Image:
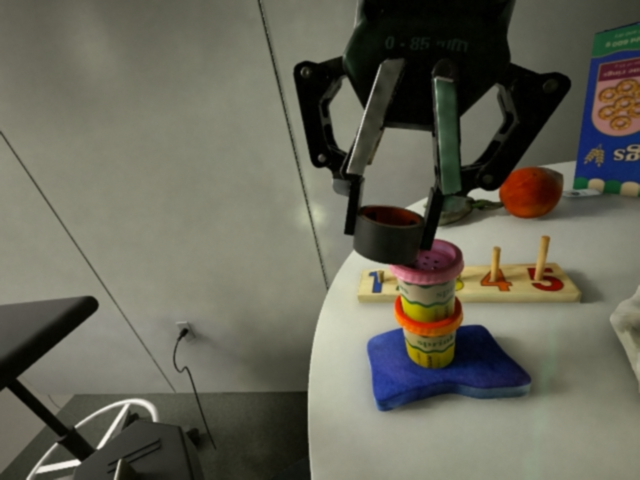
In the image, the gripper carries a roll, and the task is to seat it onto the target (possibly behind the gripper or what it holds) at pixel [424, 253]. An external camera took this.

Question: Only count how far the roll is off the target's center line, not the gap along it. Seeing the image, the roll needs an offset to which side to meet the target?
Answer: The right
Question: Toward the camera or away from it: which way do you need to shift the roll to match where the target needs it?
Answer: Away
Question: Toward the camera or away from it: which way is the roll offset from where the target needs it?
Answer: Toward
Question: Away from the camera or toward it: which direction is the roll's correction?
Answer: Away from the camera.
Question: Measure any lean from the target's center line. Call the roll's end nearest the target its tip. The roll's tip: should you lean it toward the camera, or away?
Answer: away
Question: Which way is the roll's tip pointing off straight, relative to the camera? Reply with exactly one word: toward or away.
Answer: toward
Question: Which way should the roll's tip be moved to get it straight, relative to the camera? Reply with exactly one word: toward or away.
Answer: away
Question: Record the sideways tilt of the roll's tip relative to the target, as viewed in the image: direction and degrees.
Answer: Left, 15°
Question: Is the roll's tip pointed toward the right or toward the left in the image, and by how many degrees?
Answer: Toward the left, 15°
